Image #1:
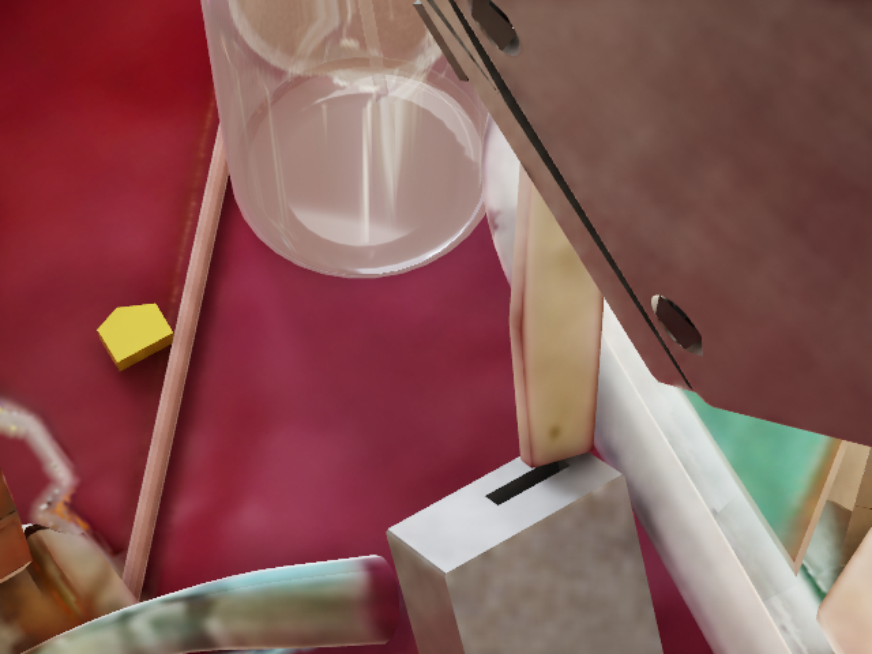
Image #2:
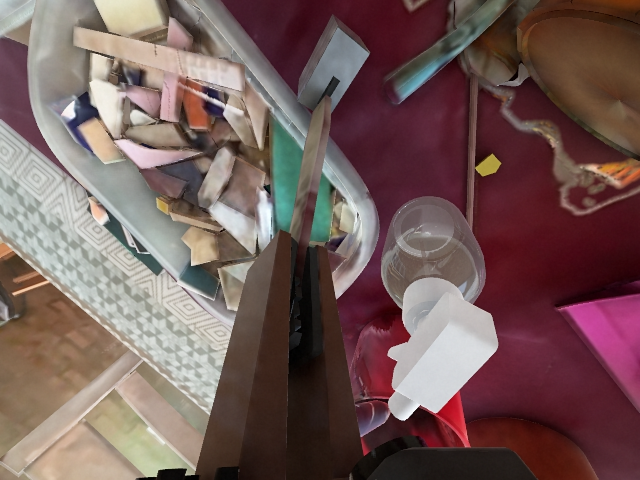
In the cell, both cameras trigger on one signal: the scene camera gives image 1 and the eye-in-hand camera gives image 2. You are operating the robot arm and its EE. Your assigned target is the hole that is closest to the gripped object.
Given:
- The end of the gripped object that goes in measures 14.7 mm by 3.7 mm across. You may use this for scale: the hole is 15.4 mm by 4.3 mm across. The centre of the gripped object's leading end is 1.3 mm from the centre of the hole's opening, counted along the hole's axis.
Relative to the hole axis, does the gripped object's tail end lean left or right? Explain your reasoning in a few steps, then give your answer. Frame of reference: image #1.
Leading end at [556, 456]
30 mm back along its center line: [559, 297]
If it were straight, that would be at [523, 311]
The difference has a component of 38.6 px right
At about 5.93 px/mm, that's 38.6 / 5.93 = 6.5 mm
Its tail end leans asin(6.5 / 30) = 13° that way, so its leading end points left
=> Right

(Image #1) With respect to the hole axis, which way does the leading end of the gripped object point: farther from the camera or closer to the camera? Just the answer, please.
Closer

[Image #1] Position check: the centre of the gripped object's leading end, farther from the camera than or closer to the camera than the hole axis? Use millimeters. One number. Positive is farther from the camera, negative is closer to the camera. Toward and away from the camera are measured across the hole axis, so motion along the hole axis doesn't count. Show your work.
Image #1: leading end at [556, 456], hole at [527, 480]
Image #2: leading end at [321, 105], hole at [328, 92]
Let g be the gap along the axis, d the offset away from image #1's camera, and s the offset to the right in image #1
s ≈ 5.9 mm
In image #1 it looks 2.9 mm out along the axis: 0.83 g + 0.55 d = 2.9
In image #2 it looks 5.2 mm out along the axis: 0.3 g + 0.9 d + 0.32 s = 5.2
Solving: g = 1.4 mm, d = 3.2 mm
=> 3.2

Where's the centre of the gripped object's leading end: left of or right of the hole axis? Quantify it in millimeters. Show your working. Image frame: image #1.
Leading end at [556, 456], hole at [527, 480]
Gap along the axis ≈ 1.3 mm
Pushed straight in, it lands at [558, 462]
Its miss has a component of 33.9 px right
Scale that way ≈ 5.78 px/mm
Offset = 33.9 / 5.78 = 5.9 mm
=> Right, 5.9 mm

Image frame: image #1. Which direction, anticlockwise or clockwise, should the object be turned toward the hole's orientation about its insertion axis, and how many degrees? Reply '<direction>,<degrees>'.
anticlockwise,3
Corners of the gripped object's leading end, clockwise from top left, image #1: [520, 460], [582, 444], [593, 453], [530, 468]
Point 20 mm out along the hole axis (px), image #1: [504, 384]
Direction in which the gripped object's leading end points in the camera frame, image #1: [0.00, 0.92, 0.40]
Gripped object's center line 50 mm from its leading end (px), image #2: [310, 171]
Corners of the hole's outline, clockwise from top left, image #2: [333, 75], [340, 81], [323, 107], [317, 103]
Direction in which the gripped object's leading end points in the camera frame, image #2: [0.11, -0.84, 0.53]
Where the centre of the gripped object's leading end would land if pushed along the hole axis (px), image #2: [321, 104]
